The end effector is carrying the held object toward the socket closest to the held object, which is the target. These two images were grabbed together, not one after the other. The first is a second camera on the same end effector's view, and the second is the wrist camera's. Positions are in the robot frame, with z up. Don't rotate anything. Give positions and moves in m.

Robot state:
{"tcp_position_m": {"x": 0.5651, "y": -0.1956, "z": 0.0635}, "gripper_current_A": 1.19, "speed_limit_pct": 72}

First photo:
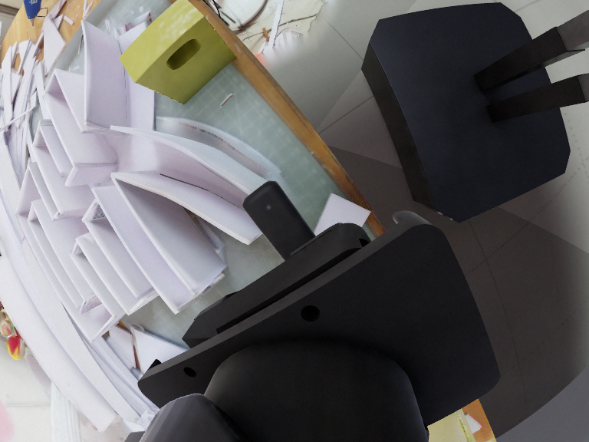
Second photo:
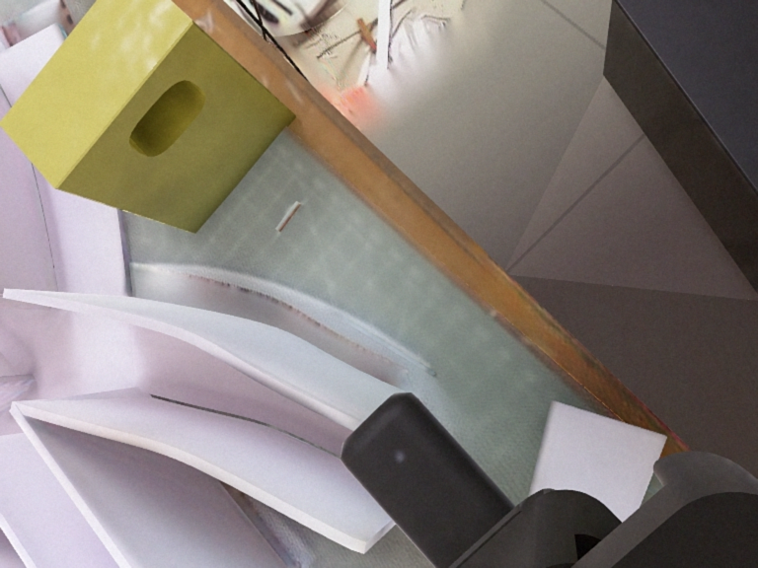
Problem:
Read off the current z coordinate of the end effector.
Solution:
0.0635 m

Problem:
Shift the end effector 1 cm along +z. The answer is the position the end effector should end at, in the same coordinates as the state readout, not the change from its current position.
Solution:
{"x": 0.5651, "y": -0.1956, "z": 0.0735}
